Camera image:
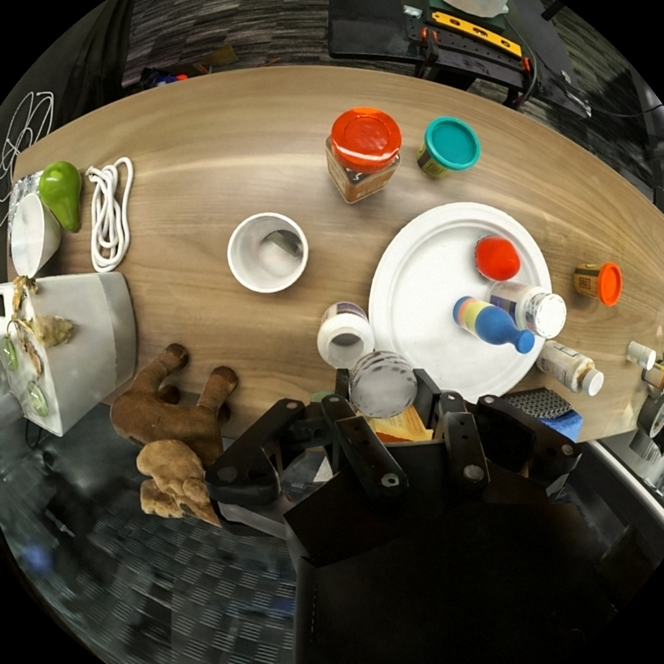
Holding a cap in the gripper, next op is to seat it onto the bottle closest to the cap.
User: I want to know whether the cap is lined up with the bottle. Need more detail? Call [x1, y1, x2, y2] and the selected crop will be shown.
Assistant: [330, 260, 480, 410]
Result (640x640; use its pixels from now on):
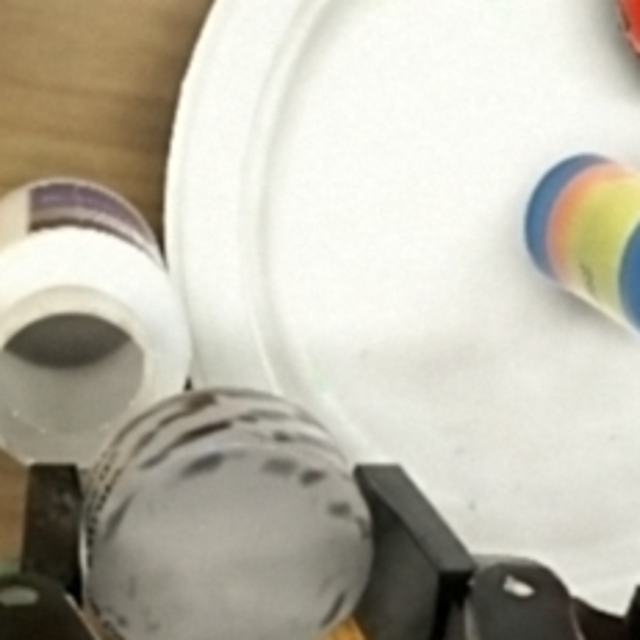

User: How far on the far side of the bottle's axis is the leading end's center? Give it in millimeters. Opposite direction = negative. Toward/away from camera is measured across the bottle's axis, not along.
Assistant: 8

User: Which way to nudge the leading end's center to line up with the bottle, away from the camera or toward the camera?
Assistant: Toward

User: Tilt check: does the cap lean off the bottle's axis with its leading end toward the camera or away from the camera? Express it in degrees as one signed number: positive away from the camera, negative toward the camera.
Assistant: -6

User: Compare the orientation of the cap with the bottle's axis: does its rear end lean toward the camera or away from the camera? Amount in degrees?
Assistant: Away, 6°

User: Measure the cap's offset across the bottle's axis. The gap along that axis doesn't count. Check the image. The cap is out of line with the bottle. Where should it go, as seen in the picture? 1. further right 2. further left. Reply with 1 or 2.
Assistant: 2

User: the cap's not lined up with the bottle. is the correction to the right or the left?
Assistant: to the left

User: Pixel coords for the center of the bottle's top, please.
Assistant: [71, 392]

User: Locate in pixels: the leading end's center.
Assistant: [215, 501]

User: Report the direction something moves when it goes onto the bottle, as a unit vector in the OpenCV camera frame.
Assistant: [0.02, -0.27, 0.96]

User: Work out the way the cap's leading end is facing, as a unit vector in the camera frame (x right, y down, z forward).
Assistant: [0.03, -0.37, 0.93]

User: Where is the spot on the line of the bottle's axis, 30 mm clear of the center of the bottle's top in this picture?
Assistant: [76, 462]

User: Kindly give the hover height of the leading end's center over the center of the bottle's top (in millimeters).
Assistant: 36 mm

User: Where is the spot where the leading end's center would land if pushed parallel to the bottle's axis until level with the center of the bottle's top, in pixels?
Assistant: [186, 412]
